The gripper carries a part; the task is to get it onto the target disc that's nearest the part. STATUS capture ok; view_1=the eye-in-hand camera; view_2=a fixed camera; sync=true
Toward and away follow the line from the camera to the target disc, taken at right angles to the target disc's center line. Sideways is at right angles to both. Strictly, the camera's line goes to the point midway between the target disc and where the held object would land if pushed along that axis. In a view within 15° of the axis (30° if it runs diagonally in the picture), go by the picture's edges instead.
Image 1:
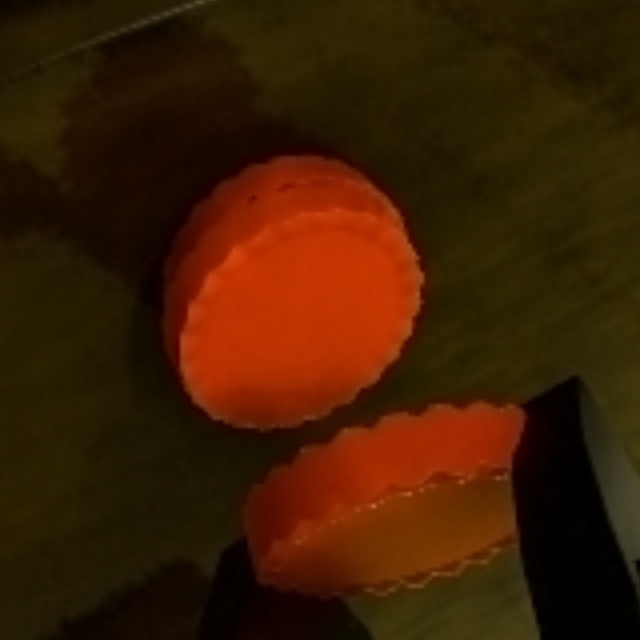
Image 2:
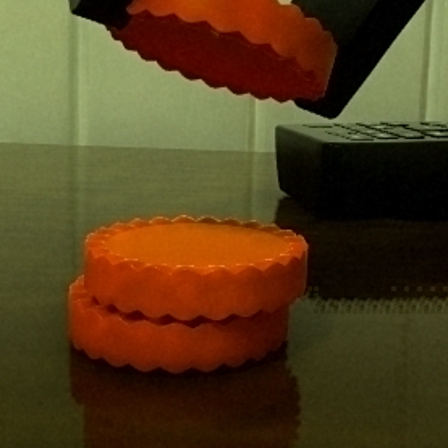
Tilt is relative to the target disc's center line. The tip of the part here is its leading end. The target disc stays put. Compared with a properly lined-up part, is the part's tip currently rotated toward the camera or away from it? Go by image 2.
The tip is rotated 15° toward the camera.

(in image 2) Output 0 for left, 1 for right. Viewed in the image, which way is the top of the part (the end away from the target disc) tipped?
1

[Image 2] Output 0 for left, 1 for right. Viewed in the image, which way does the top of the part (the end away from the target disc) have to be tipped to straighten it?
0

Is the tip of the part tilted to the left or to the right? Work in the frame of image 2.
The tip is tilted to the left.

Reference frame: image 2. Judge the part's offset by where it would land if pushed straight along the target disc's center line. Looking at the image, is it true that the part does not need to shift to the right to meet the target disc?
Yes
